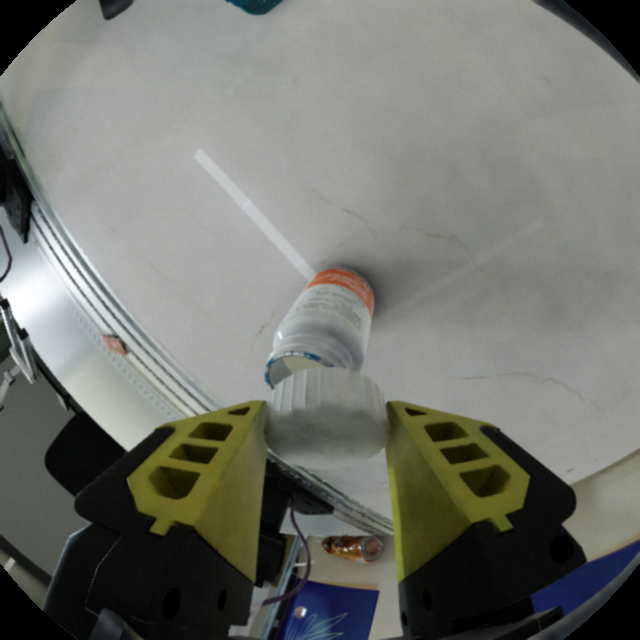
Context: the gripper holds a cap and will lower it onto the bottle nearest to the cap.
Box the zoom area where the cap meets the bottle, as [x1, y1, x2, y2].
[230, 290, 480, 540]
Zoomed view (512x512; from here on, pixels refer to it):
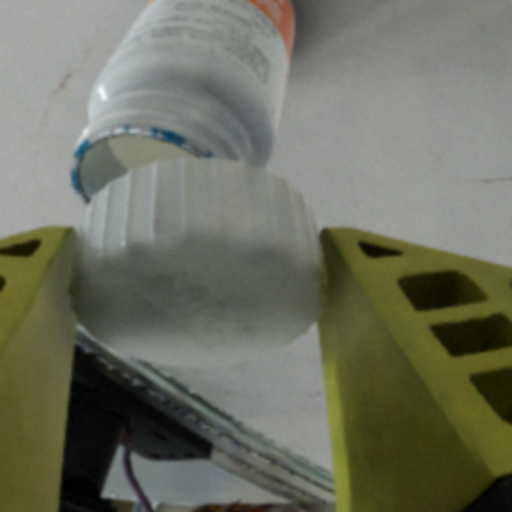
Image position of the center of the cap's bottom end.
(197, 241)
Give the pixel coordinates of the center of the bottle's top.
(151, 196)
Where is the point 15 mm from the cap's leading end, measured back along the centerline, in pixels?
(199, 313)
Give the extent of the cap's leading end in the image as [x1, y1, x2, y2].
[78, 155, 315, 304]
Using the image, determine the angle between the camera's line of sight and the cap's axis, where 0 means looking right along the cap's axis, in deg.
51°
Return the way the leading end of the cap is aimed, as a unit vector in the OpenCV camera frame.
[0.00, -0.55, 0.84]
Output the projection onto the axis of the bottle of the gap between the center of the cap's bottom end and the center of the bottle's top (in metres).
0.0122 m
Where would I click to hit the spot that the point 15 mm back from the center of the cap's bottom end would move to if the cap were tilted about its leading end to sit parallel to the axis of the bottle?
(175, 311)
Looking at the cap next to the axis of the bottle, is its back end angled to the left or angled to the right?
Right
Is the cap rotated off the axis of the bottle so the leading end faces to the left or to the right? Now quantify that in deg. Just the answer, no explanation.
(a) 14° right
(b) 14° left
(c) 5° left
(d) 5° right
b
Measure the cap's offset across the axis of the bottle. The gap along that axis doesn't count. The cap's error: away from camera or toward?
Toward the camera.
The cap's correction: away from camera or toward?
Away from the camera.
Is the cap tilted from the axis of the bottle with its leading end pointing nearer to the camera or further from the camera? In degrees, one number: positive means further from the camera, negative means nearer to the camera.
4
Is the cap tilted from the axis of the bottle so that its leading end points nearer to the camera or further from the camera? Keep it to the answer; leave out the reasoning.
Further
